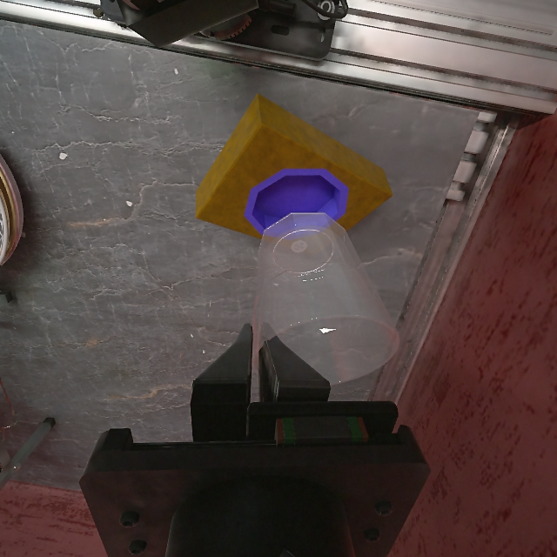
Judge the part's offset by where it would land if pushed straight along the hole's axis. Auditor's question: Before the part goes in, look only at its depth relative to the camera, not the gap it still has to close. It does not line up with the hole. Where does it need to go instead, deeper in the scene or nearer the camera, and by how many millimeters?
Deeper in the scene, 4.3 mm
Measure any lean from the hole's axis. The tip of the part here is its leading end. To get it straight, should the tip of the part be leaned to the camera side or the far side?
Lean it 11° to the camera side.
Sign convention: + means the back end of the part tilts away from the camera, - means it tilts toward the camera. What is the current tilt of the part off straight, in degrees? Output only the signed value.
-11
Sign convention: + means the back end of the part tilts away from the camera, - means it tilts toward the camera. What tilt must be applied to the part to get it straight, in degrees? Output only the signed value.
+11
